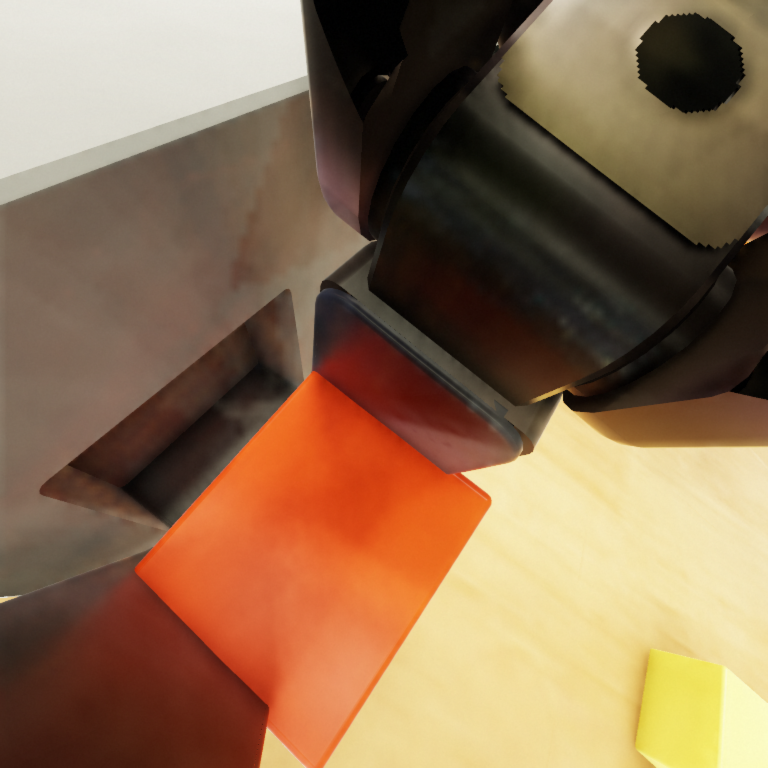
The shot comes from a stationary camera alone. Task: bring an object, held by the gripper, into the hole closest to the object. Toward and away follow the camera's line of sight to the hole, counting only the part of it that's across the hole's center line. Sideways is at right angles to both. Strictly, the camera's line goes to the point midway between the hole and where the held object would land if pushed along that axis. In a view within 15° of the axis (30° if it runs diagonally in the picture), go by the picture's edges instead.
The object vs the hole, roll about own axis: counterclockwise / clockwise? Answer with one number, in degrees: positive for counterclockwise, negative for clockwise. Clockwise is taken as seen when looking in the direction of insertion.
15

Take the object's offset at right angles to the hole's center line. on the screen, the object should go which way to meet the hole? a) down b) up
b

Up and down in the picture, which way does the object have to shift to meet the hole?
Up

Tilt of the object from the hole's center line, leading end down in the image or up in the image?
Up

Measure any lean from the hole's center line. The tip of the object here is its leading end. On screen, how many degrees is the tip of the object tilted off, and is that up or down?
5°, up

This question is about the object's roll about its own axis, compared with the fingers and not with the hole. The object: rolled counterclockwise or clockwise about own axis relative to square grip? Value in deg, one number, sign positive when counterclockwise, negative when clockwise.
9

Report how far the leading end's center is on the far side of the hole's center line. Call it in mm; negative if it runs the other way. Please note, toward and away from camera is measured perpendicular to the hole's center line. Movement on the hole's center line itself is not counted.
3.7

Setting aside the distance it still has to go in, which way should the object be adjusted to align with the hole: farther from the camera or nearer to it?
Nearer

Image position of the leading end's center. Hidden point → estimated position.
(273, 466)

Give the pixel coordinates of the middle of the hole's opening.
(229, 423)

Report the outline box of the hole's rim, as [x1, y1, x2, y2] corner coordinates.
[25, 282, 305, 533]

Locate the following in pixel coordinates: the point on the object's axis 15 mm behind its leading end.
(341, 525)

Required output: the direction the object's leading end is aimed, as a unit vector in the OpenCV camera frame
[-0.79, -0.59, 0.17]

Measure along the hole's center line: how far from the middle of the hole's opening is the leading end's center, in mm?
9.3 mm

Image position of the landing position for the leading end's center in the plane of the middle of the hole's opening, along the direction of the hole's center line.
(231, 435)
